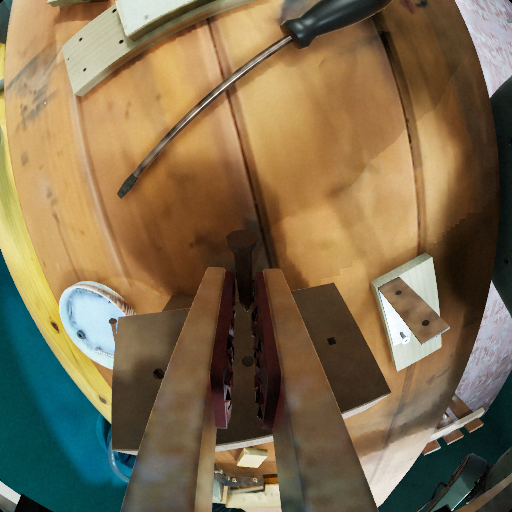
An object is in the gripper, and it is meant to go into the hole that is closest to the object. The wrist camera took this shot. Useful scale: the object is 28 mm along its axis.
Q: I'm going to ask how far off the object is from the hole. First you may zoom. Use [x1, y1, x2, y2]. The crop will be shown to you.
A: [150, 210, 330, 390]
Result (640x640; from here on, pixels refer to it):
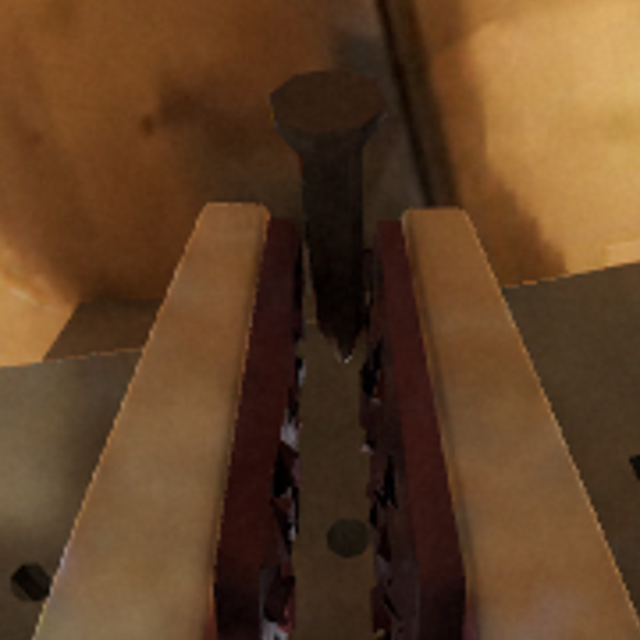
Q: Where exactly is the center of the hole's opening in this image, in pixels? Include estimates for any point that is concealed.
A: (348, 537)
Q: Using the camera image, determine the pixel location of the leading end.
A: (343, 358)
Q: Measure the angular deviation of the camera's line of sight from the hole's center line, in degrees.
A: 23°
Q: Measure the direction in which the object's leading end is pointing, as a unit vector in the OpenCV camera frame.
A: [0.02, 0.80, 0.61]
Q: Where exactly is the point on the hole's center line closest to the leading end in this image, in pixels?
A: (343, 405)
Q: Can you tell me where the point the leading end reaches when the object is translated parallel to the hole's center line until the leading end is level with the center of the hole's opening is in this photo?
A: (348, 498)
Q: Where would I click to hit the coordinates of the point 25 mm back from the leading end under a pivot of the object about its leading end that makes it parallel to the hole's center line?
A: (337, 150)
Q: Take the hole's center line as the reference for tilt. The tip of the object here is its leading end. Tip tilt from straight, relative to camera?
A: 5° toward the camera.
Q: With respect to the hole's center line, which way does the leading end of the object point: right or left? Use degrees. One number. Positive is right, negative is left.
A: 1
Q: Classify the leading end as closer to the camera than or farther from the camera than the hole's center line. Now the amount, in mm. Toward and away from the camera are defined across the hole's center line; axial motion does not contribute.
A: farther, 5 mm
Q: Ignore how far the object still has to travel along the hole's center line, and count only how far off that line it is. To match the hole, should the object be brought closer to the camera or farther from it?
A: Closer
